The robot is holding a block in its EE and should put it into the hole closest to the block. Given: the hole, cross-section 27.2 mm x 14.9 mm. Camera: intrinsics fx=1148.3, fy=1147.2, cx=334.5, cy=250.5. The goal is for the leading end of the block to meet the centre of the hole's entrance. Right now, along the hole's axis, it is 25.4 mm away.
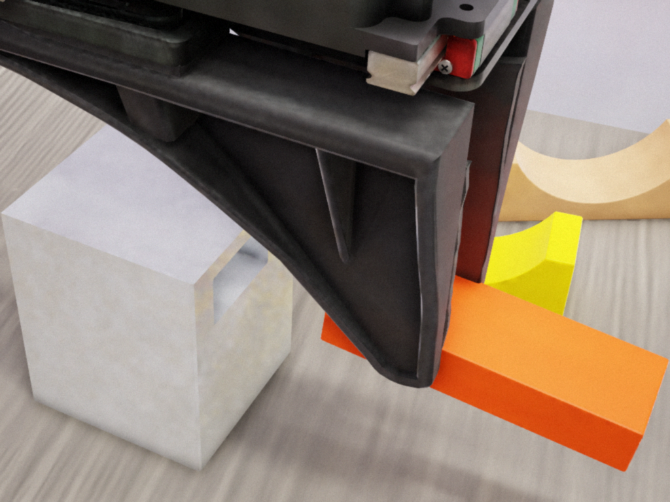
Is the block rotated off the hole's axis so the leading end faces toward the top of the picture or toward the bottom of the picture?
up
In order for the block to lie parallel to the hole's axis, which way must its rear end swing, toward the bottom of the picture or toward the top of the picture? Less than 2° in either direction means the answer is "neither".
up
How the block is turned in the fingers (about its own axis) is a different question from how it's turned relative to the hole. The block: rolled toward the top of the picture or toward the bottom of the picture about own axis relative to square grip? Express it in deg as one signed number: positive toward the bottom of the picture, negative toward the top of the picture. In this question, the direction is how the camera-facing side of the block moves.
+1
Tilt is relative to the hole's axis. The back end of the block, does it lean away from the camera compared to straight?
Yes
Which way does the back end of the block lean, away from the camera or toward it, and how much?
Away from the camera, 5 degrees.
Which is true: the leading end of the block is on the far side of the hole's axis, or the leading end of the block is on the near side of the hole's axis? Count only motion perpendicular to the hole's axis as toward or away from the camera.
far side
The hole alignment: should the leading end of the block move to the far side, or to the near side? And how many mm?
near side, 4.2 mm
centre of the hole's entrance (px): (241, 270)
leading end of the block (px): (345, 287)
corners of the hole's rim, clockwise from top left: (268, 216), (267, 261), (214, 325), (212, 279)
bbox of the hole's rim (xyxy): [212, 216, 268, 325]
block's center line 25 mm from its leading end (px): (440, 327)
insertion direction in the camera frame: [-0.90, -0.31, 0.31]
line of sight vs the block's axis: 78°
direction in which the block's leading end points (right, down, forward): [-0.90, -0.37, 0.24]
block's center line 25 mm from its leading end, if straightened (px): (441, 321)
